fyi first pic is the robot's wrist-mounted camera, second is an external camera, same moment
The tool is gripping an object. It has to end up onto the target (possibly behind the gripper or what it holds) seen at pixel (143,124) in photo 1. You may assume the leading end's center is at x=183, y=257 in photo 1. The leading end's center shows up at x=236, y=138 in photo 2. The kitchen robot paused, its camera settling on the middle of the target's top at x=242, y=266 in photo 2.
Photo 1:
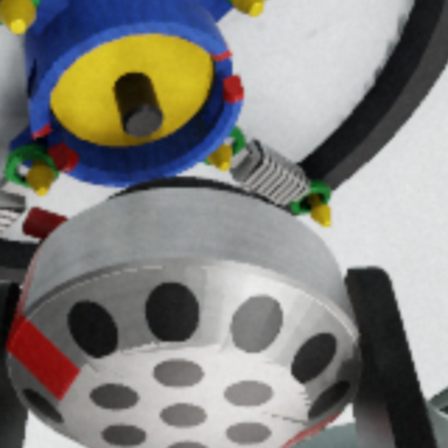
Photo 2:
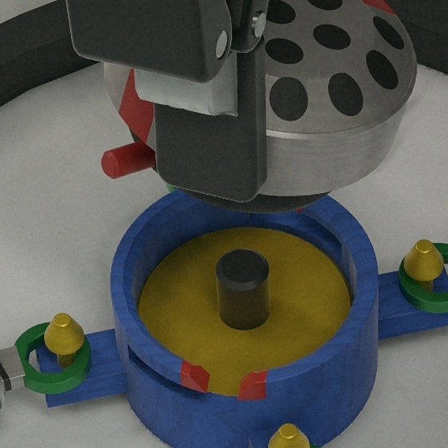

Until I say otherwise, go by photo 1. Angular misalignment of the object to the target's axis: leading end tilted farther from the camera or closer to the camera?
farther
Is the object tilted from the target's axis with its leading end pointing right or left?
right
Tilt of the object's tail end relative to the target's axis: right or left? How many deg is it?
left, 12 deg
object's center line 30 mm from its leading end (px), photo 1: x=183, y=387
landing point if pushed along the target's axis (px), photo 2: x=243, y=266
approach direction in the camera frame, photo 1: [-0.23, -0.69, 0.68]
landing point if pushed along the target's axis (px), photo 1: x=143, y=123
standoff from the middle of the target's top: 43.8 mm
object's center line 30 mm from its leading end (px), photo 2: x=270, y=30
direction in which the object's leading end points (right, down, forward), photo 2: [-0.21, 0.72, 0.67]
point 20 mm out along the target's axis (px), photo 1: x=159, y=178
